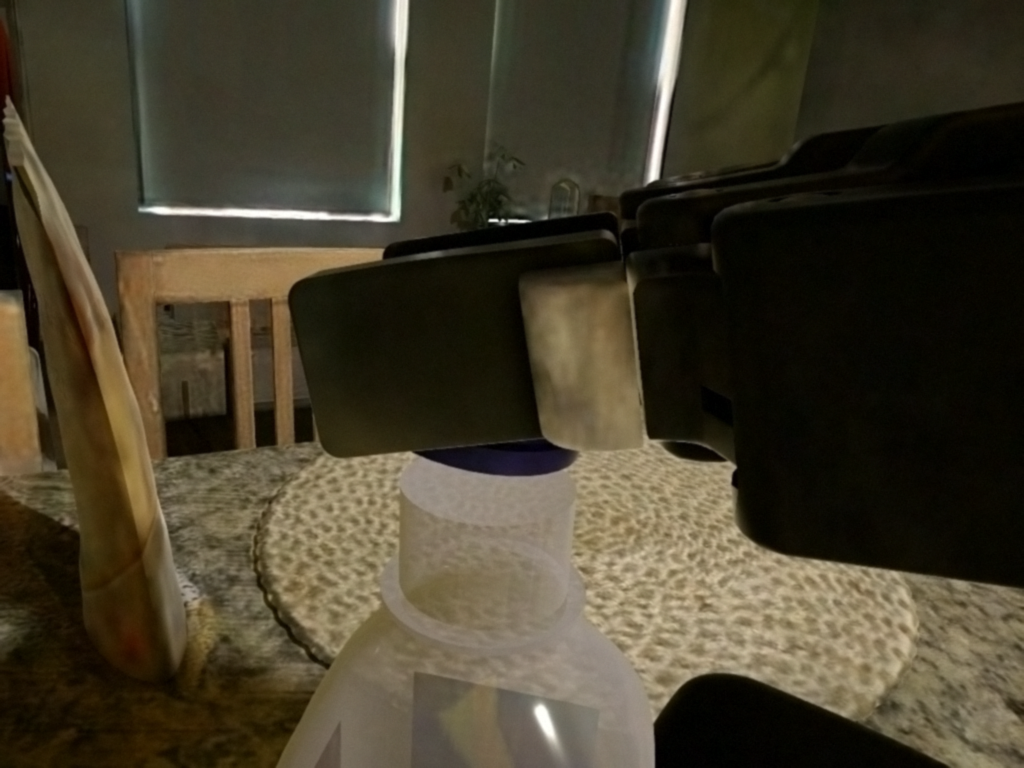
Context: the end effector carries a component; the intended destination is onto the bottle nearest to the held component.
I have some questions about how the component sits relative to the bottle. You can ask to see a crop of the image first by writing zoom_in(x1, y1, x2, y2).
zoom_in(310, 200, 660, 550)
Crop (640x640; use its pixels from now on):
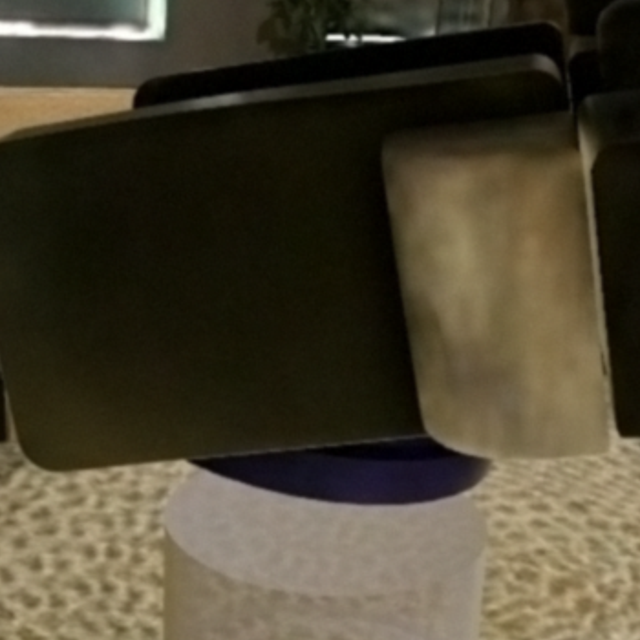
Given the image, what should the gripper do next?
Tilt the component's back end 7.9° left, pivoting on its lower end. Shift the component 2.5 mm right. Then guide it straight on.
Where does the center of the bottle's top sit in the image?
(327, 514)
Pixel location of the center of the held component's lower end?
(303, 412)
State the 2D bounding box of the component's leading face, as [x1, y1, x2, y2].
[109, 337, 492, 506]
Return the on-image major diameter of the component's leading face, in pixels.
393 px
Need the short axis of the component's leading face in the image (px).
149 px
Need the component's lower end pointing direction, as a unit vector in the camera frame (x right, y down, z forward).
[-0.22, 0.92, 0.32]
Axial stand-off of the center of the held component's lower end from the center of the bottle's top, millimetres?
8.5 mm
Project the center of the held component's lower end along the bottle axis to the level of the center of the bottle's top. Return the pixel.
(296, 510)
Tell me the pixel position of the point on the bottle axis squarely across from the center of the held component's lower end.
(334, 416)
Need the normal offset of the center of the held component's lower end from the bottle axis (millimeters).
2.5 mm
